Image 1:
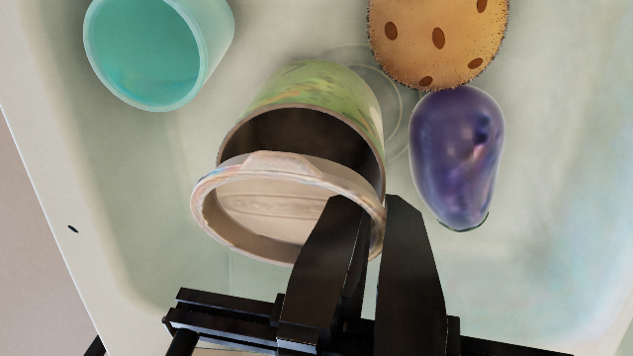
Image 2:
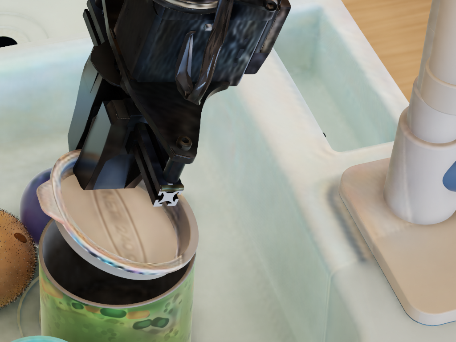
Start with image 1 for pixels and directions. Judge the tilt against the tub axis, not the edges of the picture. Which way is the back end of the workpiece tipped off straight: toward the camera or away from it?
The back end is tipped away from the camera.
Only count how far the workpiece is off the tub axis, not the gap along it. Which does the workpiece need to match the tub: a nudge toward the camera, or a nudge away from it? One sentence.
It needs a nudge away from the camera.
